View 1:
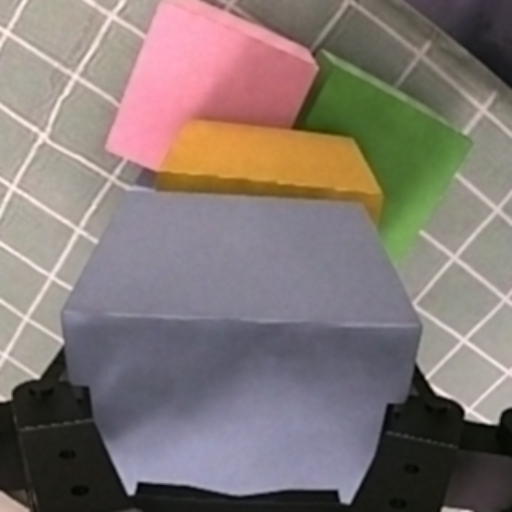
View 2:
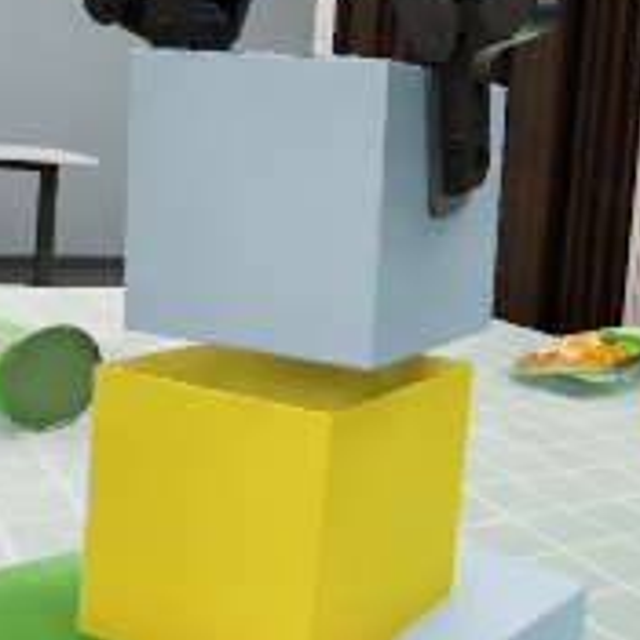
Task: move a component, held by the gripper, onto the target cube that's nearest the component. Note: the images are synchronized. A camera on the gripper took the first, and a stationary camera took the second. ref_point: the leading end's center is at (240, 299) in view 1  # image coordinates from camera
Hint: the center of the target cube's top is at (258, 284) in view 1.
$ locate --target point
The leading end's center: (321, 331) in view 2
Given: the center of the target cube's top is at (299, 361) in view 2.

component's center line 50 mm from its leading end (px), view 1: (237, 400)
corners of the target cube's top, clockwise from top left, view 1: (154, 169), (384, 194), (344, 380), (148, 360)
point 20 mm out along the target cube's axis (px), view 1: (257, 316)
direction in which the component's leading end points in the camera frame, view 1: [0.03, -0.41, 0.91]
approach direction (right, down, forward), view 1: [0.05, -0.42, 0.91]
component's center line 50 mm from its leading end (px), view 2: (331, 144)
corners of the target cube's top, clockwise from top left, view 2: (92, 360), (275, 325), (476, 362), (334, 412)
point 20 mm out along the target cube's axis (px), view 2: (305, 288)
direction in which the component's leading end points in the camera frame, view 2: [-0.07, 0.99, 0.08]
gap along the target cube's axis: 9 mm
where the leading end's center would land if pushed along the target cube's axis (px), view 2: (318, 364)
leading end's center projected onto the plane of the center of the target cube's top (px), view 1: (241, 285)
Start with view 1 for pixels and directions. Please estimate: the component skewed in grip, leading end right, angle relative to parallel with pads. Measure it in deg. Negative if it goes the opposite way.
0.2
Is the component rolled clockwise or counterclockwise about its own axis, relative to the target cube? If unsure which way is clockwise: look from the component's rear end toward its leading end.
counterclockwise
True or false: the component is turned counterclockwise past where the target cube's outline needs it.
True
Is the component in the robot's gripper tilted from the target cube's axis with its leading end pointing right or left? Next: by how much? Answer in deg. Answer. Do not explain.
left, 1.4°
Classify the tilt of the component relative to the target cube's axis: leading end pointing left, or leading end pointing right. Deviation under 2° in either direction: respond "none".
none
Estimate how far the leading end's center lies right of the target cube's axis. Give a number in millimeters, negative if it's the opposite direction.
-5
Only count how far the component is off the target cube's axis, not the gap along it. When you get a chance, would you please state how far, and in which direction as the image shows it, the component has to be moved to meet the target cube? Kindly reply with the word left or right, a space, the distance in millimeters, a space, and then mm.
right 5 mm
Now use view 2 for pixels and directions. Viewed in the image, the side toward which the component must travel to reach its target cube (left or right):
Left
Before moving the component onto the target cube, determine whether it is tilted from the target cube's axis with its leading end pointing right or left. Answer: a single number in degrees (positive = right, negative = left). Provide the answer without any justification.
1.4
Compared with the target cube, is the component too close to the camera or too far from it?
Too close
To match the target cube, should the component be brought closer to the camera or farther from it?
Farther
